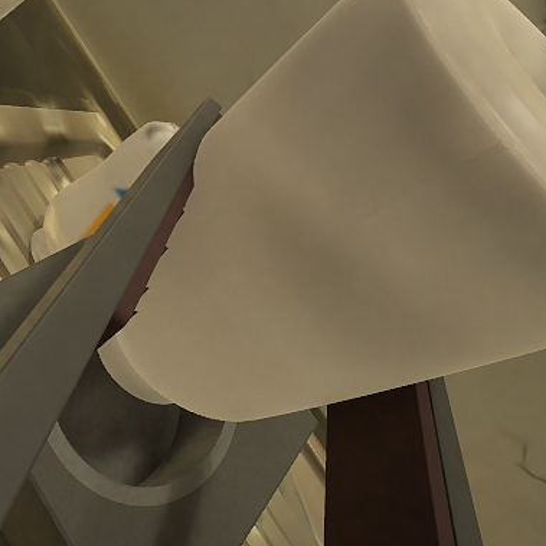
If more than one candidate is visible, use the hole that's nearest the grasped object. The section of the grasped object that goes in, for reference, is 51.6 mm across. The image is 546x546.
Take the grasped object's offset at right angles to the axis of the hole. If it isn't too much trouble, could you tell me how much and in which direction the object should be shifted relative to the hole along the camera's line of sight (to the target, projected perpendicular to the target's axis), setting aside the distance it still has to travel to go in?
2 mm toward the camera

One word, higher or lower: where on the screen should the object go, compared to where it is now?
lower
